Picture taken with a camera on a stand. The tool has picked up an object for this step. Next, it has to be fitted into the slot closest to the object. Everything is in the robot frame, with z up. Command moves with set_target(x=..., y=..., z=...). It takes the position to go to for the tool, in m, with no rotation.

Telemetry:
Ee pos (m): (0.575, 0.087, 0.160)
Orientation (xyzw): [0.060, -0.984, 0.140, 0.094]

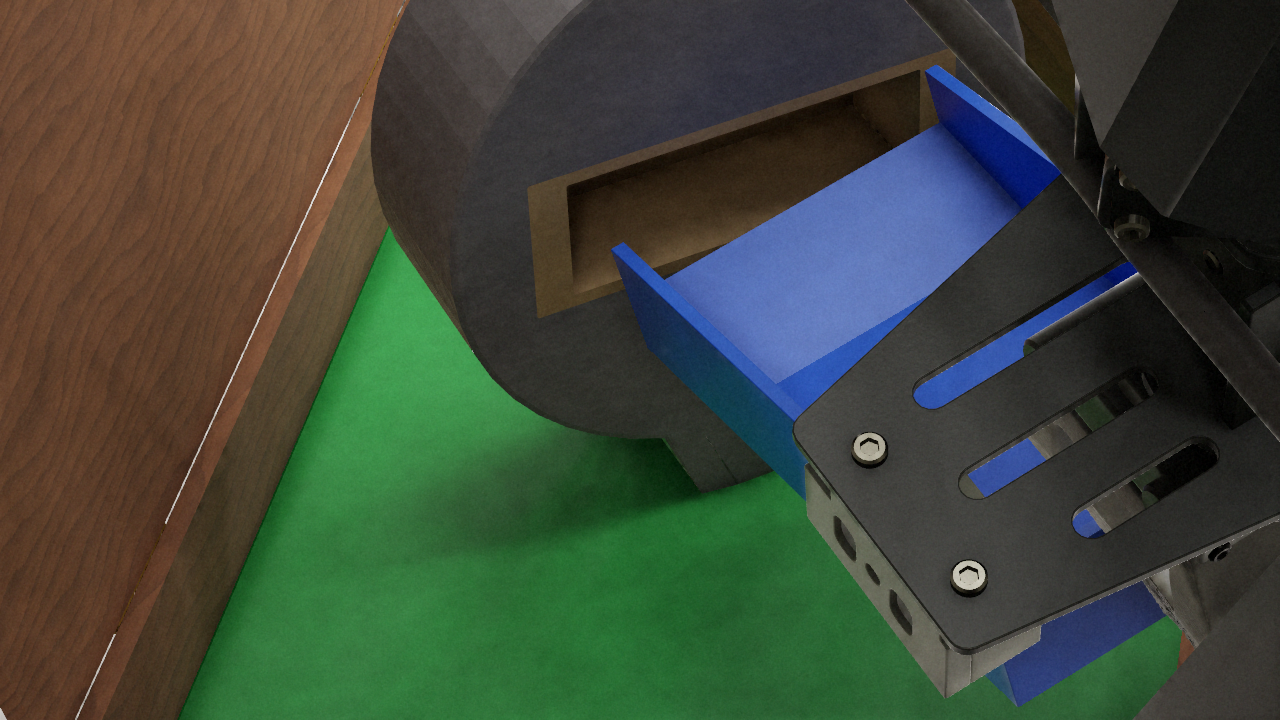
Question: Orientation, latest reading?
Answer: [0.060, -0.984, 0.140, 0.094]

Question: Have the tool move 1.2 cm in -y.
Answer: set_target(x=0.575, y=0.075, z=0.160)
